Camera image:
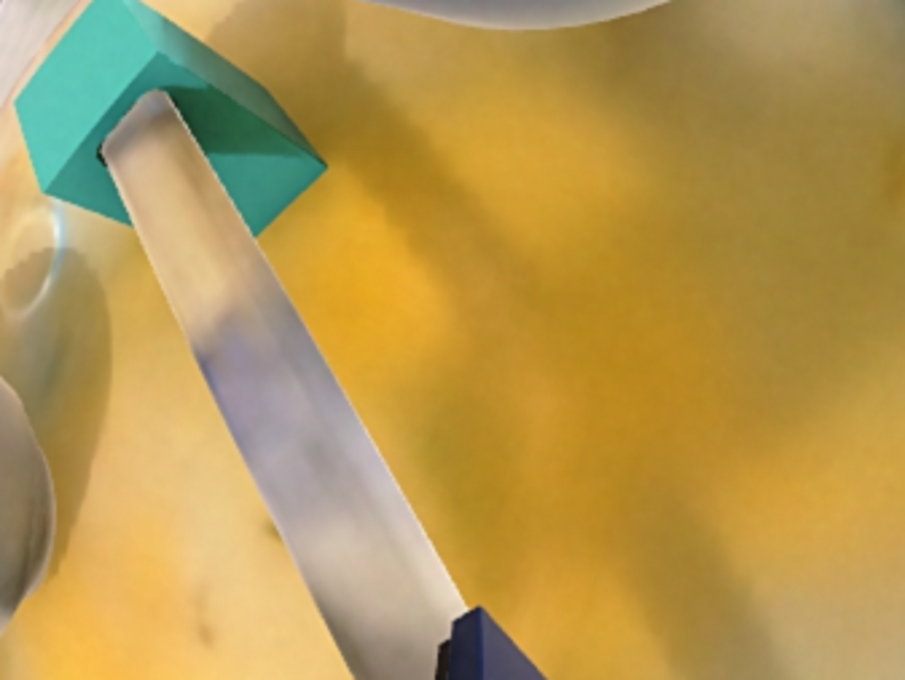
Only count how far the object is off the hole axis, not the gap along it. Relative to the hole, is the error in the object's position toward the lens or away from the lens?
Toward the lens
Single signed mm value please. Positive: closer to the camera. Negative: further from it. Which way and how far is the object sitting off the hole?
2.6
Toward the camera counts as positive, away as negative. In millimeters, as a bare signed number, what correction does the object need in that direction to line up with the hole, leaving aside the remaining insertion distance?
-2.6
